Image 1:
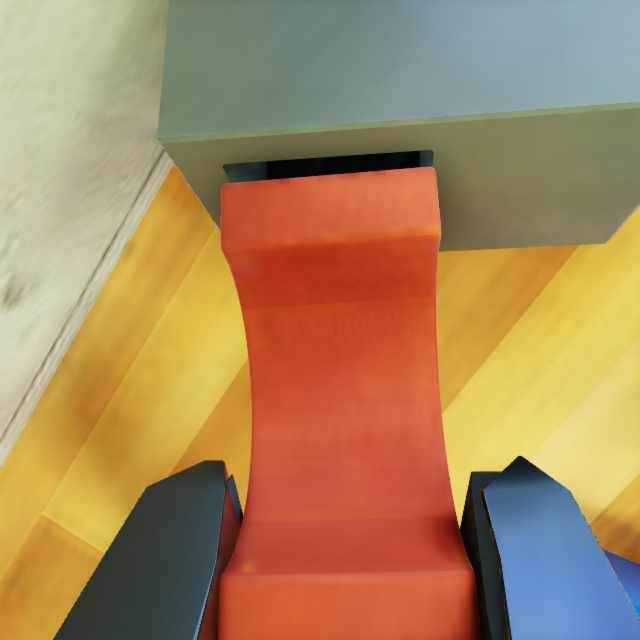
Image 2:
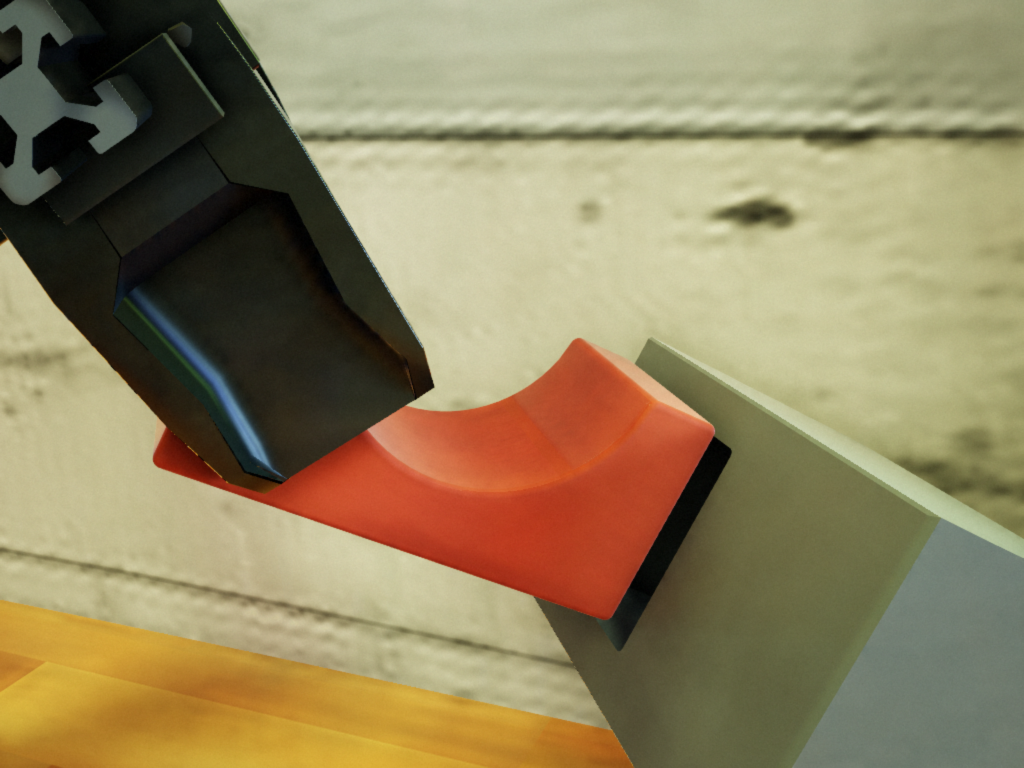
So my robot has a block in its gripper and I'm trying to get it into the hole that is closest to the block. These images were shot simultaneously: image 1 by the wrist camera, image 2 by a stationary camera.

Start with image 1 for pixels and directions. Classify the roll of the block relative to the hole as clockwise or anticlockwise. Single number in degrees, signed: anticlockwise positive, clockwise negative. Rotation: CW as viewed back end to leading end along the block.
-1
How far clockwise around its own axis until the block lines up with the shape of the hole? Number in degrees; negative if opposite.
-1
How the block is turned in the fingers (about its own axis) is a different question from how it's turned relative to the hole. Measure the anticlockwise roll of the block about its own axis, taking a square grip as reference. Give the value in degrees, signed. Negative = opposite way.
1
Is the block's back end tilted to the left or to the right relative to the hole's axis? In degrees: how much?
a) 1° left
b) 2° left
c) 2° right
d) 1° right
c
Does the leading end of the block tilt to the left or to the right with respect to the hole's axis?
Left
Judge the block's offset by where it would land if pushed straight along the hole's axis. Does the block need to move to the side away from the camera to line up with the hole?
Yes
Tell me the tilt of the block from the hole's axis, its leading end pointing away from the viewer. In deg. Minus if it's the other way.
-1
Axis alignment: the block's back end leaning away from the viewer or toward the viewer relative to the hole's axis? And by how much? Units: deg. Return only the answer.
1° away
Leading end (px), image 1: (333, 217)
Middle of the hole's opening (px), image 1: (335, 206)
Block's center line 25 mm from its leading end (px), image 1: (341, 371)
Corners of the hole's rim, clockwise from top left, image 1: (221, 164), (434, 149), (424, 238), (265, 246)
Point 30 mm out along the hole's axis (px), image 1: (337, 384)
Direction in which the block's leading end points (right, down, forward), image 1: [-0.04, -0.96, 0.27]
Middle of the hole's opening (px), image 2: (633, 508)
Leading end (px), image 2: (622, 482)
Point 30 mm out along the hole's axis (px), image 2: (446, 426)
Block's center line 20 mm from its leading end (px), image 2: (499, 431)
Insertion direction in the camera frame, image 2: [0.85, 0.40, 0.34]
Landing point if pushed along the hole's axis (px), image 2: (642, 491)
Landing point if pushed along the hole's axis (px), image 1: (333, 198)
